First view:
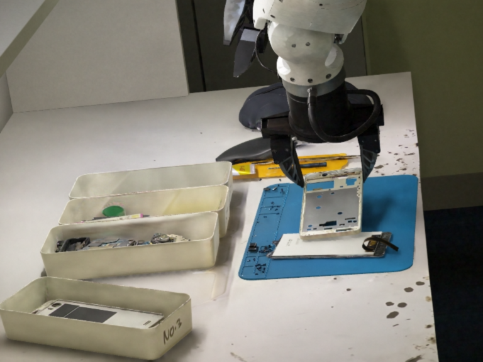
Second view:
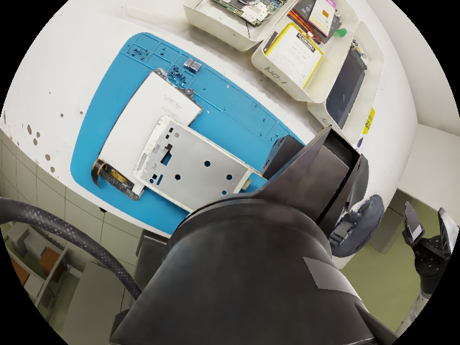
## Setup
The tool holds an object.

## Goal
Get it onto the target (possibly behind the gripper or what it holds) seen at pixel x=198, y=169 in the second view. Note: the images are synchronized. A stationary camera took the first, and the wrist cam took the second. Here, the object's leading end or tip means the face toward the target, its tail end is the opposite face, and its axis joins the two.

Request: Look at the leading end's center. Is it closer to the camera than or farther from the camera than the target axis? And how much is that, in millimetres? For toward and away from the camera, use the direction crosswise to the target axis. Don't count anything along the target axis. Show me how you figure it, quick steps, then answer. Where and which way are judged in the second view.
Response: The second view: leading end at (207, 181), target at (198, 169)
The first view: leading end at (332, 204), target at (333, 223)
Let g be the gap along the axis, d the offset away from the second view's camera, and s the offset to the right in the second view
s ≈ 7.1 mm
In the second view it looks 13.6 mm out along the axis: 0.33 g + 0.94 d - 0.06 s = 13.6
In the first view it looks 23.0 mm out along the axis: 0.93 g + 0.22 d + 0.31 s = 23.0
Solving: g = 20.5 mm, d = 7.7 mm
Answer: Farther, 7.7 mm

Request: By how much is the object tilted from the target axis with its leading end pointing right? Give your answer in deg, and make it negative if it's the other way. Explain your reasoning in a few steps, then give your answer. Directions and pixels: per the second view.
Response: Leading end at (207, 181)
10 mm back along its center line: (206, 184)
If it were straight, that would be at (208, 186)
The difference has a component of 1.1 px left
At about 1.04 px/mm, that's 1.1 / 1.04 = 1.1 mm
Its tail end leans asin(1.1 / 10) = 6° that way, so its leading end points right
Answer: 6

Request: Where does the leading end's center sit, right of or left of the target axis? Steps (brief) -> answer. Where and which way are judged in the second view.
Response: Leading end at (207, 181), target at (198, 169)
Gap along the axis ≈ 20.7 mm
Pushed straight on, it lands at (205, 174)
Its miss has a component of 6.3 px right
Scale that way ≈ 0.88 px/mm
Offset = 6.3 / 0.88 = 7.2 mm
Answer: Right

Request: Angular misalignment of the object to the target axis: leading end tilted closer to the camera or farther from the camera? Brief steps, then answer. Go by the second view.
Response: Leading end at (207, 181)
10 mm back along its center line: (206, 184)
If it were straight, that would be at (208, 186)
The difference has a component of 1.4 px closer to the camera
At about 0.94 px/mm, that's 1.4 / 0.94 = 1.5 mm
Its tail end leans asin(1.5 / 10) = 9° that way, so its leading end points farther from the camera
Answer: Farther

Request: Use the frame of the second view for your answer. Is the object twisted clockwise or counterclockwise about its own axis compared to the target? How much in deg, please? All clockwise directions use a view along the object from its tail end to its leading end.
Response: Counterclockwise, 1°
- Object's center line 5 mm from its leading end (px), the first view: (332, 201)
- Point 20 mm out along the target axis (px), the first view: (331, 208)
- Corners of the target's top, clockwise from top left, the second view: (137, 27), (323, 163), (246, 260), (67, 177)
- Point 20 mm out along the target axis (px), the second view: (198, 176)
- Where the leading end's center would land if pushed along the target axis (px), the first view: (334, 220)

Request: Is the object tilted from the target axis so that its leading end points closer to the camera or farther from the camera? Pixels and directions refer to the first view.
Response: Farther

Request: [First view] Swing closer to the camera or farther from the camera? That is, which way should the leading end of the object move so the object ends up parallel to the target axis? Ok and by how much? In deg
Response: Closer, 10°
